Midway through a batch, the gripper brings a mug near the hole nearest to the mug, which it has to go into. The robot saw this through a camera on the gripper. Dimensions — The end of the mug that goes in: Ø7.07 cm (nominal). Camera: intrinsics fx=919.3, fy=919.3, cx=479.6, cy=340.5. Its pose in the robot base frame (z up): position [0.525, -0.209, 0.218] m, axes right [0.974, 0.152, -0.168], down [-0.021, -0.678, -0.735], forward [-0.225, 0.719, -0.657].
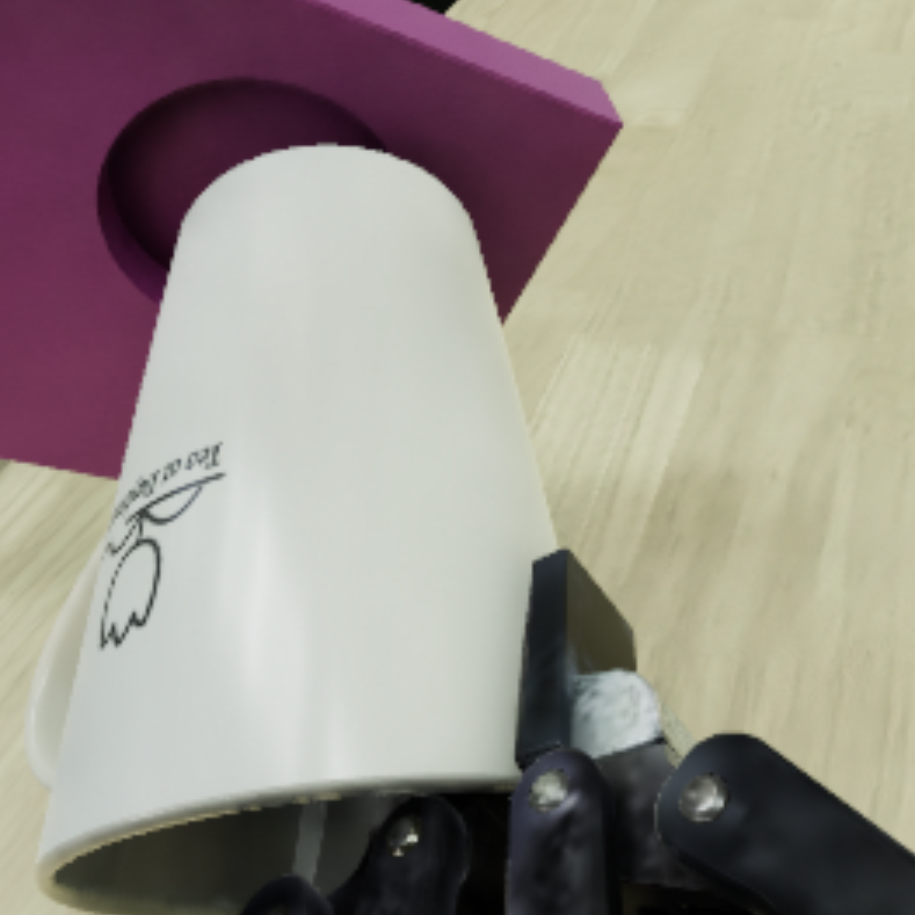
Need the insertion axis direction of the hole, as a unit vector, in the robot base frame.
[-0.29, 0.96, 0.00]

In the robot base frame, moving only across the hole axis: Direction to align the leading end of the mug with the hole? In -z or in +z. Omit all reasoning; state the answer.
+z

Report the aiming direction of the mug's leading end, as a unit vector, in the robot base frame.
[-0.22, 0.96, 0.18]

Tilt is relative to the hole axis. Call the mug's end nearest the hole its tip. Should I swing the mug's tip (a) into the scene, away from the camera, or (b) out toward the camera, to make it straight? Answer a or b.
a

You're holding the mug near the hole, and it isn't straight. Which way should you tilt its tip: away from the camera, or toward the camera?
away

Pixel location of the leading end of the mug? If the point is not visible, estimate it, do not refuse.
(333, 253)

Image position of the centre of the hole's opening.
(257, 220)

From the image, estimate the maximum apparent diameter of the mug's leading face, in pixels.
290 px

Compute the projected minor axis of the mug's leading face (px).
201 px

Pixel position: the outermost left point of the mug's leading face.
(185, 247)

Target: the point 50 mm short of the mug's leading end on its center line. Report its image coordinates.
(333, 431)

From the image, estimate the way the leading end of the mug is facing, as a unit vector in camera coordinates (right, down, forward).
[-0.10, -0.78, 0.62]

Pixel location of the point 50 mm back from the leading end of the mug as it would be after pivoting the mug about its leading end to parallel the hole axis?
(338, 400)

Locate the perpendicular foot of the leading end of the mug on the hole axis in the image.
(256, 243)
